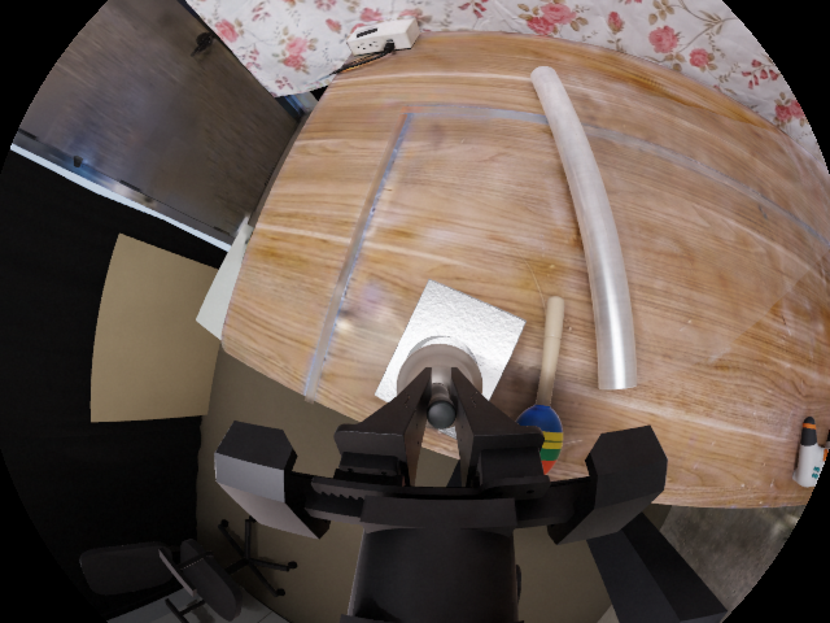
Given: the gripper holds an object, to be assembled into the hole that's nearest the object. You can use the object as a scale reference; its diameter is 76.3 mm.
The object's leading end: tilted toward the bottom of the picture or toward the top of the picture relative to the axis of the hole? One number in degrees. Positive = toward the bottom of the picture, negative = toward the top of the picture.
-1

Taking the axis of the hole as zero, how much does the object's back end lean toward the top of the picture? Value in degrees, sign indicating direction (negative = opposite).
-1
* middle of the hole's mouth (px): [439, 373]
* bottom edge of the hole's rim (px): [439, 412]

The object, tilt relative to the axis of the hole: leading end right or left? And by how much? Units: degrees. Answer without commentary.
12 deg left
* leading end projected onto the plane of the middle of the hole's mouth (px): [445, 384]
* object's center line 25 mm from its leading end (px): [439, 390]

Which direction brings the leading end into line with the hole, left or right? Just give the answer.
left

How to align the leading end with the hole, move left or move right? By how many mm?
6.1 mm left

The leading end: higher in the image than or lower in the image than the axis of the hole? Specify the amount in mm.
10.0 mm lower
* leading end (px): [439, 386]

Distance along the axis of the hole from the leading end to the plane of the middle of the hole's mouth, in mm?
Unclear when looking along the axis: roughly 28 to 59 mm. A side view would help.
